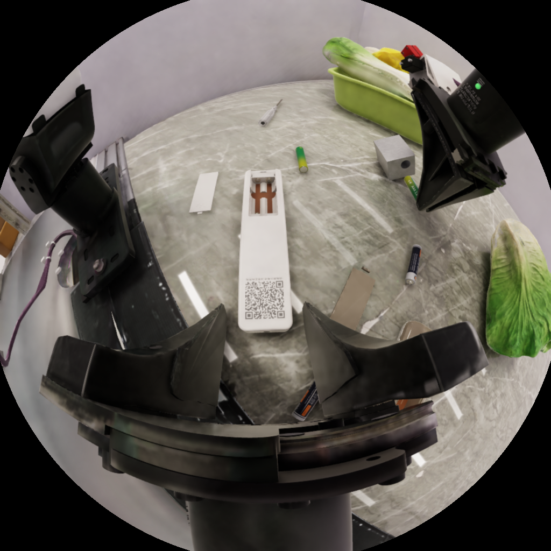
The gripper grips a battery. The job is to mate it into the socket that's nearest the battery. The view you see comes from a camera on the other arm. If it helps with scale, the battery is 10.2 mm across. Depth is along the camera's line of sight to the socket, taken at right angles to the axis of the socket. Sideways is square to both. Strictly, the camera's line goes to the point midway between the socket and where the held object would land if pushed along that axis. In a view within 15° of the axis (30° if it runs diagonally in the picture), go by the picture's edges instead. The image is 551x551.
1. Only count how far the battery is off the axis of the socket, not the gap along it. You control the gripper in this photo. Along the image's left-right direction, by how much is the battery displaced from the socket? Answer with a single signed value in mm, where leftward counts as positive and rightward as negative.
+8 mm

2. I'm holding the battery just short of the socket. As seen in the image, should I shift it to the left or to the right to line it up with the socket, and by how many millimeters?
To the right, 8 mm

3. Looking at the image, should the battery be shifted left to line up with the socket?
No
